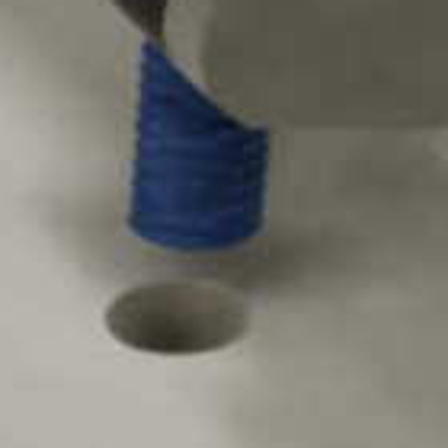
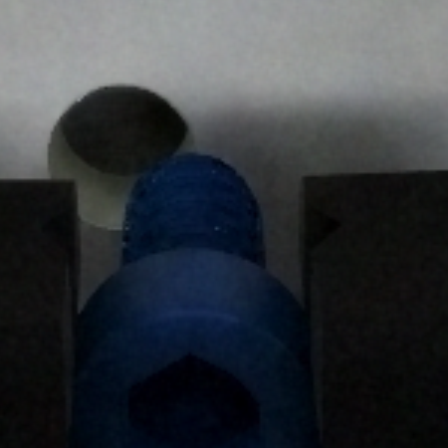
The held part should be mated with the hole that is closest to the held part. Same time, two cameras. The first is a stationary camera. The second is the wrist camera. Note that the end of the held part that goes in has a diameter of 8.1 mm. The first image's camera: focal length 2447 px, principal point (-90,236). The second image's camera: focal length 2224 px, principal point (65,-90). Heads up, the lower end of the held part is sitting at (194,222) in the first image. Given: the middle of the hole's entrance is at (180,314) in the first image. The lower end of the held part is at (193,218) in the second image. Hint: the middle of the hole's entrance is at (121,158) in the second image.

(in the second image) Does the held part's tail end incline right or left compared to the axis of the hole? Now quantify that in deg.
Left, 1 degree

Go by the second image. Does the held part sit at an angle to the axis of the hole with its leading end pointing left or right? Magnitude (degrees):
Right, 1 degree

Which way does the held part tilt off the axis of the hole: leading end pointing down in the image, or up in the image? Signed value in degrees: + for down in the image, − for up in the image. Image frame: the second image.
-6

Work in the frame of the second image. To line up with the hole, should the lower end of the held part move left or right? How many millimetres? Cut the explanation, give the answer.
Left, 4.4 mm

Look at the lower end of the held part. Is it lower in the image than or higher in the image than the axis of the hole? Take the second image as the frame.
Lower

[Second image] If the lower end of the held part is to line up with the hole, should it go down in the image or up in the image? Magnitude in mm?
Up, 2.8 mm
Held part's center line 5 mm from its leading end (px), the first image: (201,148)
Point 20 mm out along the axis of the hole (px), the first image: (167,8)
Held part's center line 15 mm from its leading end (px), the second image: (193,321)
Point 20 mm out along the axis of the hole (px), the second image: (116,247)
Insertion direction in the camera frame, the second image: [0.04, -0.12, 0.99]
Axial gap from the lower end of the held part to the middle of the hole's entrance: 3.6 mm
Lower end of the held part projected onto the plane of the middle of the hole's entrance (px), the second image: (192,202)
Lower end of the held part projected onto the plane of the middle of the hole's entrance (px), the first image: (196,273)
